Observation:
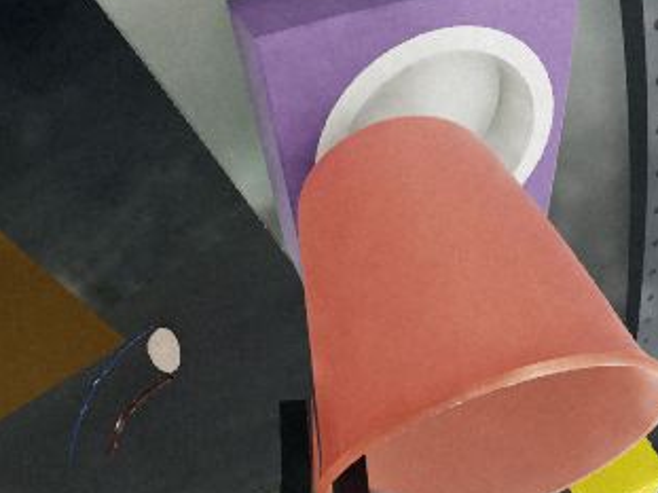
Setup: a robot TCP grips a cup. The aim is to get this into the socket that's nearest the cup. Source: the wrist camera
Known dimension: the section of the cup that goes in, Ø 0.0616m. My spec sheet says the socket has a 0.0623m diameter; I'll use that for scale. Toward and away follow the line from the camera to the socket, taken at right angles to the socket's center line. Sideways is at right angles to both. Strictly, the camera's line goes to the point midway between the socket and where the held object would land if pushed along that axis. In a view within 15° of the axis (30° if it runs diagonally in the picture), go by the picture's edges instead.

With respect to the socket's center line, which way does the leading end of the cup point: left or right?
right

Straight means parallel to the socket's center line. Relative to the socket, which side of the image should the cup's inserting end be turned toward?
Left

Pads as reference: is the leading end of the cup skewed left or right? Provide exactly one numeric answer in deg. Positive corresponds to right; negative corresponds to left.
-10
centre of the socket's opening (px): (442, 148)
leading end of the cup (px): (397, 193)
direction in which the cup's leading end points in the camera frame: [-0.19, -0.83, 0.52]
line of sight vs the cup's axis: 46°
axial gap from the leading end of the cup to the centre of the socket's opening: 4.6 mm
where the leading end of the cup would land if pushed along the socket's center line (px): (390, 184)
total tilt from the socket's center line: 9°
